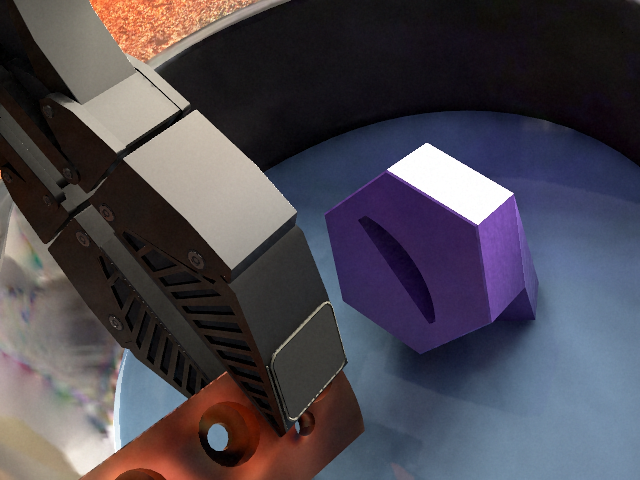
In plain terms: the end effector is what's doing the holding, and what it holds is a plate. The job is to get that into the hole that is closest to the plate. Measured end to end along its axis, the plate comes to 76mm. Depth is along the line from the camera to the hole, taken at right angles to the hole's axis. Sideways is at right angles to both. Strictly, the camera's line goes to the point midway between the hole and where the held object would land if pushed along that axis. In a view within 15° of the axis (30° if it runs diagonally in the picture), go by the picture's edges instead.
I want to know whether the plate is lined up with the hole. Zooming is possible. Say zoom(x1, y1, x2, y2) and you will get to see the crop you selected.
zoom(180, 100, 560, 480)
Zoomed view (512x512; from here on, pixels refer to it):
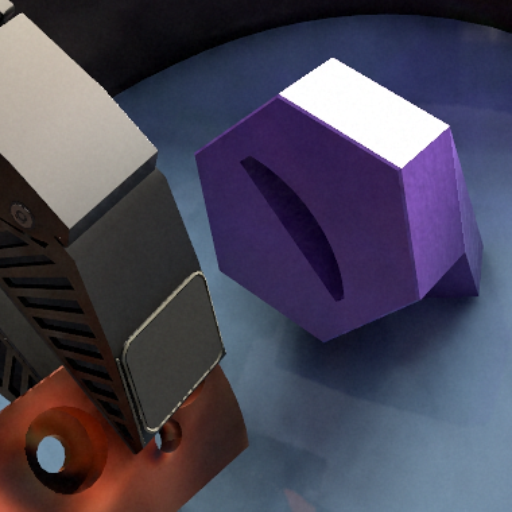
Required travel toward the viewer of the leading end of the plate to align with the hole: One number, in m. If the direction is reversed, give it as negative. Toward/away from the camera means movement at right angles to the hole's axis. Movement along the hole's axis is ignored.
0.0157
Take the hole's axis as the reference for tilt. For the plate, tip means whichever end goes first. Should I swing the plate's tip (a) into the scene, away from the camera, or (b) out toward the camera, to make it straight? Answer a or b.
a
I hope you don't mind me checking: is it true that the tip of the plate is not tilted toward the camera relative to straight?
No
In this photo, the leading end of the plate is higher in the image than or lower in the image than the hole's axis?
Lower
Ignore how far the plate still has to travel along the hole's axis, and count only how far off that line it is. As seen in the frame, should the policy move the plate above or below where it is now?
Above
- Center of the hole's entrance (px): (301, 224)
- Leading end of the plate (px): (209, 367)
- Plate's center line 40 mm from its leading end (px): (66, 482)
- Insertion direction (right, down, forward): [0.58, -0.41, 0.70]
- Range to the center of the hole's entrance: 24.7 cm
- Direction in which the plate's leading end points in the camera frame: [0.65, -0.42, 0.63]
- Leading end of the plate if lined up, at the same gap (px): (217, 295)
